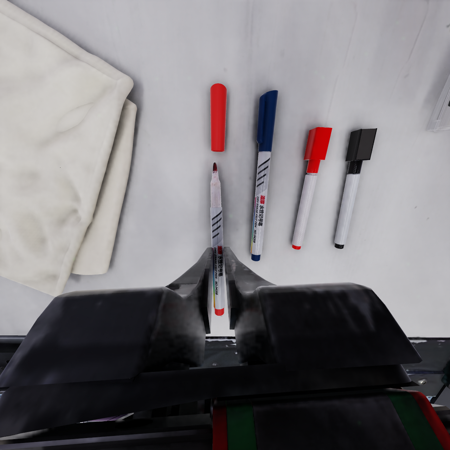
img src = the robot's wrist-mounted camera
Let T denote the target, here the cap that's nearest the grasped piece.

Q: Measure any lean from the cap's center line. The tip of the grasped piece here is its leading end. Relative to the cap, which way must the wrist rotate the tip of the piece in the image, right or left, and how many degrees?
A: Right, 2.4 degrees

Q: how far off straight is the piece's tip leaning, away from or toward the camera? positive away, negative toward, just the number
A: +10.0°

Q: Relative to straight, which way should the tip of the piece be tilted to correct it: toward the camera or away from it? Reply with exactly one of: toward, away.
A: toward

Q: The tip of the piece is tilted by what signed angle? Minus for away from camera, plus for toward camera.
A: -10.0°

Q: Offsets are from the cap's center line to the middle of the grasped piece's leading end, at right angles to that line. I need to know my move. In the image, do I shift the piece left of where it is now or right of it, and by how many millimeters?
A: Right of it, 2.4 mm
